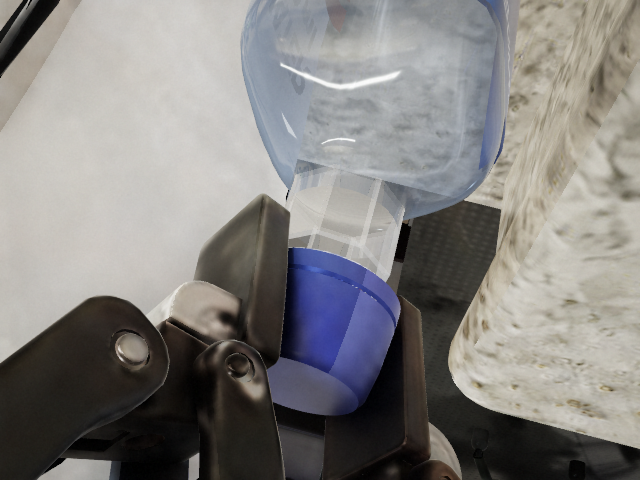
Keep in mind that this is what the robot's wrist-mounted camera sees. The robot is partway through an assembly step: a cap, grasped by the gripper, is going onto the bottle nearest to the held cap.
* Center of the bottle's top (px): (327, 268)
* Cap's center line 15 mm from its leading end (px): (303, 355)
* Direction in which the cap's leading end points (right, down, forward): [0.28, -0.81, 0.52]
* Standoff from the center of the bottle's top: 4.8 mm
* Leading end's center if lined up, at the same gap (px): (321, 288)
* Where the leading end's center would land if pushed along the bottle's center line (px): (330, 269)

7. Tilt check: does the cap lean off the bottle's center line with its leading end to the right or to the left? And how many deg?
2° right

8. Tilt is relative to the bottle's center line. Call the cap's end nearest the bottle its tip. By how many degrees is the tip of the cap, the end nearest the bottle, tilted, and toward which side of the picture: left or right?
2° to the right

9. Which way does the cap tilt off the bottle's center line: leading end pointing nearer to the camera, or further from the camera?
Nearer

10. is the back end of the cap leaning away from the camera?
yes
